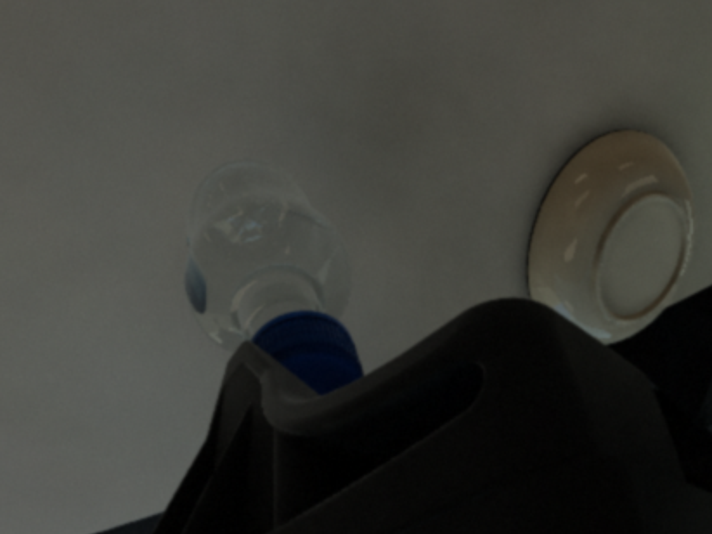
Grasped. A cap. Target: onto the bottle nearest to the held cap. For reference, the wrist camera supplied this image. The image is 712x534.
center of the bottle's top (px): (286, 334)
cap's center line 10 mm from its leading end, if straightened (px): (307, 375)
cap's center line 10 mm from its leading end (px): (305, 378)
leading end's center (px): (300, 356)
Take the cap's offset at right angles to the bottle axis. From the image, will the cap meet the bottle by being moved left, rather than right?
Yes
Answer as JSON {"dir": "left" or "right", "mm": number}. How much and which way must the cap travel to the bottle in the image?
{"dir": "left", "mm": 1.7}
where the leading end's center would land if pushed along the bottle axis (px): (294, 340)
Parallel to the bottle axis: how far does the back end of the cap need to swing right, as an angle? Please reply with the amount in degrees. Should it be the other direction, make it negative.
+4.2
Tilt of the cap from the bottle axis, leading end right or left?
right
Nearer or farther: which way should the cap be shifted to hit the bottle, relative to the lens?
Nearer
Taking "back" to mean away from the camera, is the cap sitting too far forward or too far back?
too far back
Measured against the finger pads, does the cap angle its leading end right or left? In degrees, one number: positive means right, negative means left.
+1.9
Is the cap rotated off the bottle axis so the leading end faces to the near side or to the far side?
near side
